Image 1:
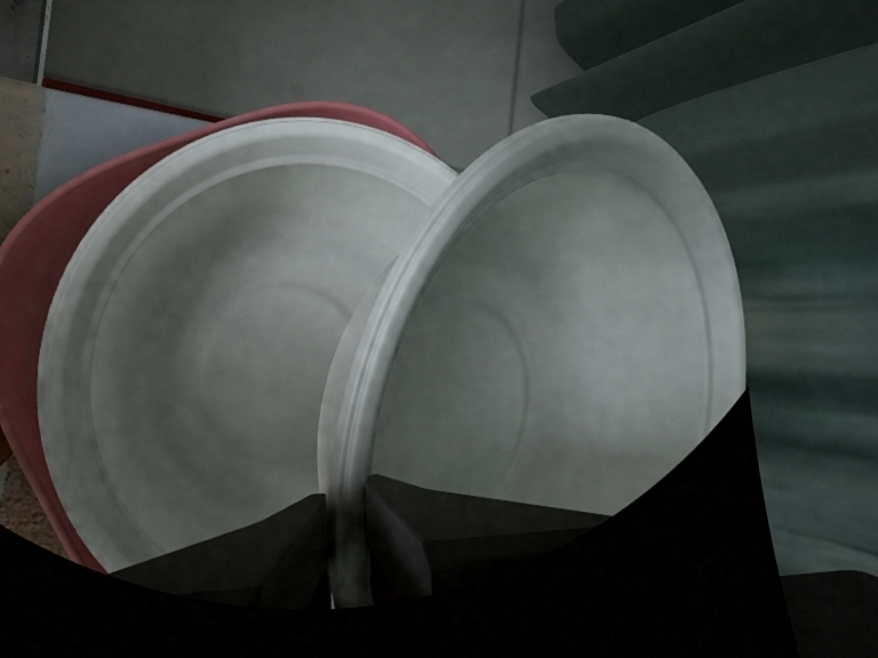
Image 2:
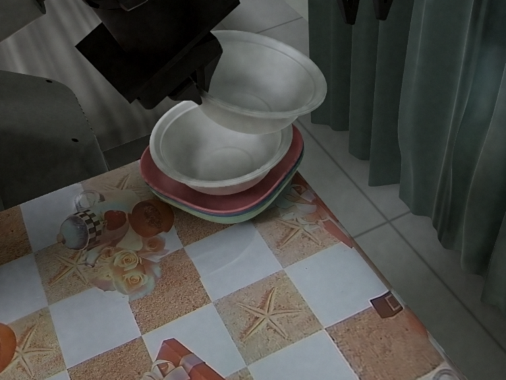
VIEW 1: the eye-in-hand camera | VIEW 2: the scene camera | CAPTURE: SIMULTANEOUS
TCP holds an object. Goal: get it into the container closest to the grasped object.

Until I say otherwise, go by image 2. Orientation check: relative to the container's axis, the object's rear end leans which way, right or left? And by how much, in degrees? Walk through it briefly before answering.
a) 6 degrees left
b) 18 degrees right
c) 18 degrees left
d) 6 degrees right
Leading end at [242, 108]
30 mm back along its center line: [249, 81]
If it were straight, that would be at [238, 82]
The difference has a component of 10.5 px right
At about 1.11 px/mm, that's 10.5 / 1.11 = 9.5 mm
Its rear end leans asin(9.5 / 30) = 18° that way, so its leading end points left
So: b
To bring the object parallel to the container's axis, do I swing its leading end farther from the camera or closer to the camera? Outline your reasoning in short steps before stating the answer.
Leading end at [242, 108]
30 mm back along its center line: [249, 81]
If it were straight, that would be at [238, 82]
The difference has a component of 0.7 px farther from the camera
At about 0.66 px/mm, that's 0.7 / 0.66 = 1.1 mm
Its rear end leans asin(1.1 / 30) = 2° that way, so its leading end points closer to the camera
So: Farther
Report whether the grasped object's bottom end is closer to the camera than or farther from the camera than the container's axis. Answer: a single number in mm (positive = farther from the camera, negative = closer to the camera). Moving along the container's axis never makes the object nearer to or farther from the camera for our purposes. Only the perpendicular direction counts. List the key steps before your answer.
Image 2: leading end at [242, 108], container at [220, 132]
Image 1: leading end at [452, 408], container at [334, 383]
Let g be the gap along the axis, d the offset away from image 2's camera, and s the offset to the right in image 2
s ≈ 23.5 mm
In image 2 it looks 19.1 mm out along the axis: 0.76 g + 0.64 d - 0.02 s = 19.1
In image 1 it looks -0.1 mm across the axis (down is positive): -0.98 d + 0.21 s = -0.1
Solving: g = 21.4 mm, d = 5.1 mm
So: 5.1
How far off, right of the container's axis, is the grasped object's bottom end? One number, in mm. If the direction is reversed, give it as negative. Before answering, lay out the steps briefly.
Leading end at [242, 108], container at [220, 132]
Gap along the axis ≈ 21.1 mm
Pushed straight in, it lands at [244, 125]
Its miss has a component of 24.5 px right
Scale that way ≈ 1.04 px/mm
Offset = 24.5 / 1.04 = 23.6 mm
So: 23.6
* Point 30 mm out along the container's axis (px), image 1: [379, 393]
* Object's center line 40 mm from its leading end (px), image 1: [585, 443]
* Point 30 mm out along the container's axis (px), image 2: [216, 108]
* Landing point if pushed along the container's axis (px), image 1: [415, 400]
